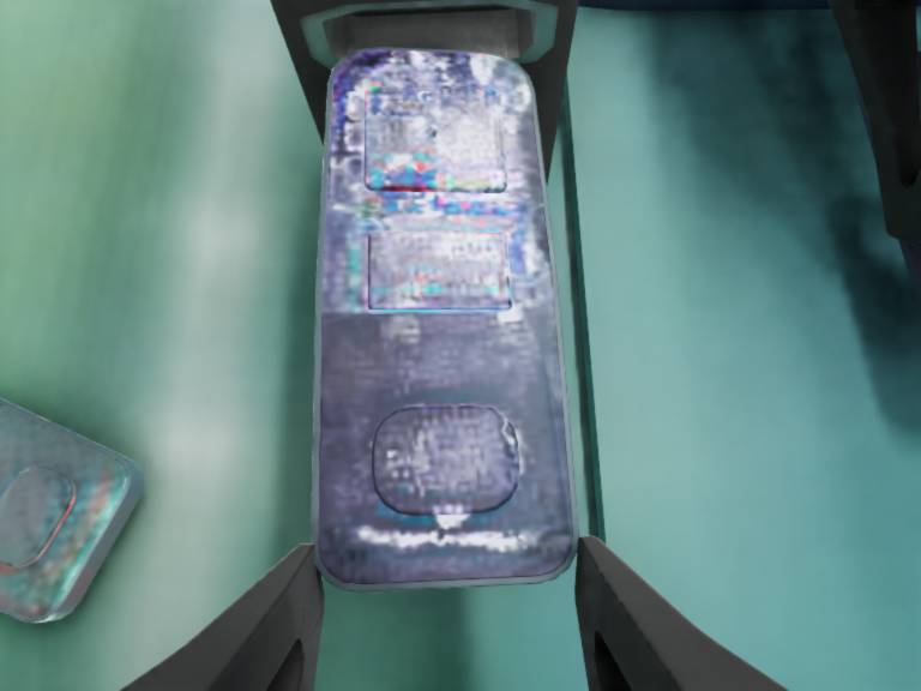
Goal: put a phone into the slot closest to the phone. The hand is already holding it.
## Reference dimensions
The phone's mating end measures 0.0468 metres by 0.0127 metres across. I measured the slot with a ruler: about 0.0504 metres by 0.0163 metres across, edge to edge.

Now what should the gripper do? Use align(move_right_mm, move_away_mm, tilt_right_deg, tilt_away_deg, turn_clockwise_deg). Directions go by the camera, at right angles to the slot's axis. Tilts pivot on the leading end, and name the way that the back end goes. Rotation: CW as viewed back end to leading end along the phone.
align(-0.1, 0.6, -1, -1, -7)
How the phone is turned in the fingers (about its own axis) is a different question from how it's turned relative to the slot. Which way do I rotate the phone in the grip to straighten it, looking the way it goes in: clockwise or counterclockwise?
counterclockwise
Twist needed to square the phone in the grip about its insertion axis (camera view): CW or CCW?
CCW
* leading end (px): (430, 62)
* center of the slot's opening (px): (430, 36)
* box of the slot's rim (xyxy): [325, 4, 535, 65]
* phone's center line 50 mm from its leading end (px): (437, 250)
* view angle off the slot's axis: 42.4 deg
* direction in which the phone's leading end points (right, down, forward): [-0.04, -0.94, 0.33]
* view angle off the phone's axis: 45.7 deg
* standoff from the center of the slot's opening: 8.7 mm
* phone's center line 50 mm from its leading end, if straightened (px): (433, 247)
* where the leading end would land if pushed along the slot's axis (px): (430, 34)
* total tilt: 1.6 deg
